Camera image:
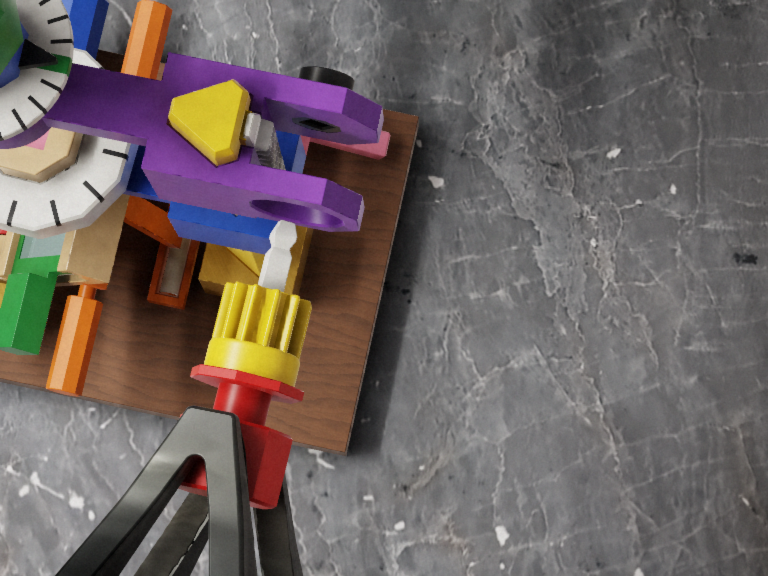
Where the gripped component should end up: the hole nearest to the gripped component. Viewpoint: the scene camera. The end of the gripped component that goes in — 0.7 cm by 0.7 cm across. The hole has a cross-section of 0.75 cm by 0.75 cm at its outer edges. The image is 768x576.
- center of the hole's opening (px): x=316, y=124
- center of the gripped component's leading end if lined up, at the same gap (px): x=293, y=228
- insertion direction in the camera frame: [0.21, -0.96, 0.16]
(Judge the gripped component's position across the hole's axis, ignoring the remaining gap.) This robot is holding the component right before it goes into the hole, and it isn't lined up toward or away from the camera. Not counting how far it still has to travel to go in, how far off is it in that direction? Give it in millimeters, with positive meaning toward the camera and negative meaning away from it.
+6.9 mm
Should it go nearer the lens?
No
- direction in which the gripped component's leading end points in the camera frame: [0.23, -0.96, 0.15]
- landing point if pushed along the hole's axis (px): x=310, y=118
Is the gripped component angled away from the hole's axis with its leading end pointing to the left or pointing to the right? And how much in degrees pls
1° right
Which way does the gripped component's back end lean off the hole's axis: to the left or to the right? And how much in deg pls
1° left
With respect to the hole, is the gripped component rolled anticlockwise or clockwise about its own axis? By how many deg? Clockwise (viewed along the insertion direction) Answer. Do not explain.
15° anticlockwise
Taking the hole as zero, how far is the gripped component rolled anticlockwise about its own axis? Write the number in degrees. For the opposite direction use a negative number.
15
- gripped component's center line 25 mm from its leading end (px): x=267, y=303
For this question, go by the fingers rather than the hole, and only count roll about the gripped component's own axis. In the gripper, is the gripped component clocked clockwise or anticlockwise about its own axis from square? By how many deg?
31° clockwise
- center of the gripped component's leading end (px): x=286, y=222
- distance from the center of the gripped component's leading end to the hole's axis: 7.3 mm
